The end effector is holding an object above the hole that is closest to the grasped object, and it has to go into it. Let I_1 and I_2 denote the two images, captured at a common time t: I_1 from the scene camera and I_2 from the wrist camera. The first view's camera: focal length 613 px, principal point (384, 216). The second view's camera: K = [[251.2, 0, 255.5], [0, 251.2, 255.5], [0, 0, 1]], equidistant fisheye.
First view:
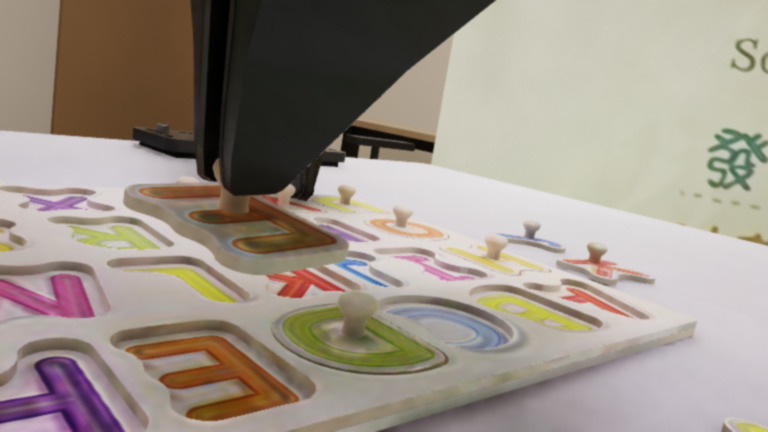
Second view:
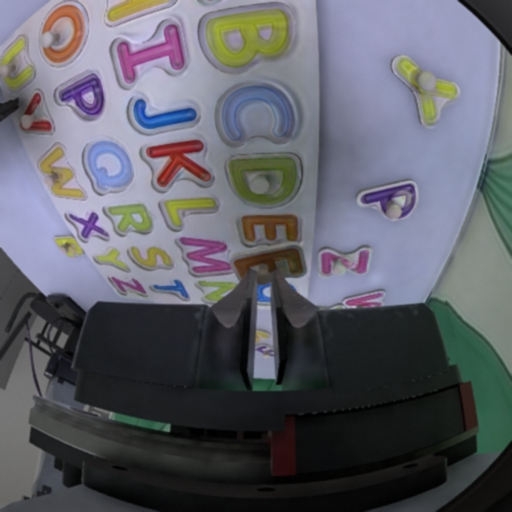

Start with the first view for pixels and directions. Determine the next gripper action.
Tilt the object's tail end 3 deg left and 5 deg farther from the camera, pivoting on its leading end. Turn it 9 deg clockwise, as seen from its tail end. Move the object 1.3 mm left and 1.5 mm farther from the camera. Then guide it straight in.
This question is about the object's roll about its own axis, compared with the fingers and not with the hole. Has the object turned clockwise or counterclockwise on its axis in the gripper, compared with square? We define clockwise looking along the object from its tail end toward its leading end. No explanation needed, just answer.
counterclockwise
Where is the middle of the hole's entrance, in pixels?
(211, 361)
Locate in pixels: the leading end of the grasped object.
(234, 228)
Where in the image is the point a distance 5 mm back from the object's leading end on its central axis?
(238, 206)
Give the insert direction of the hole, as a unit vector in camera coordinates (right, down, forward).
[-0.17, 0.97, 0.17]
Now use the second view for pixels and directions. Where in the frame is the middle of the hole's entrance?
(269, 231)
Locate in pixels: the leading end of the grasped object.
(269, 264)
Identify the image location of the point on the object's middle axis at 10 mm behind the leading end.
(269, 276)
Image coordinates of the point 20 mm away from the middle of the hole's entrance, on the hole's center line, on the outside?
(267, 251)
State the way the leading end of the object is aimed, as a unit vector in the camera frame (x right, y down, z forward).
[0.01, -0.73, 0.69]
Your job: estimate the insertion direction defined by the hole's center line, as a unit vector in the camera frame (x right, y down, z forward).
[0.11, -0.73, 0.68]
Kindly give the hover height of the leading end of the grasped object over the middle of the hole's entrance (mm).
31.1 mm
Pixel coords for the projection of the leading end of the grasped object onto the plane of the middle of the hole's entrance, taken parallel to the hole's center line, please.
(272, 231)
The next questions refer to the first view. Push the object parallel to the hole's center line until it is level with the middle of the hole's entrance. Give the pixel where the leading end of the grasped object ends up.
(217, 364)
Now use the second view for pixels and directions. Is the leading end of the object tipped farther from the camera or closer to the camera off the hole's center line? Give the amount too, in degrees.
0 deg
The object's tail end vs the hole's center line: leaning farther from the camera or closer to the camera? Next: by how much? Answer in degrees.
0 deg
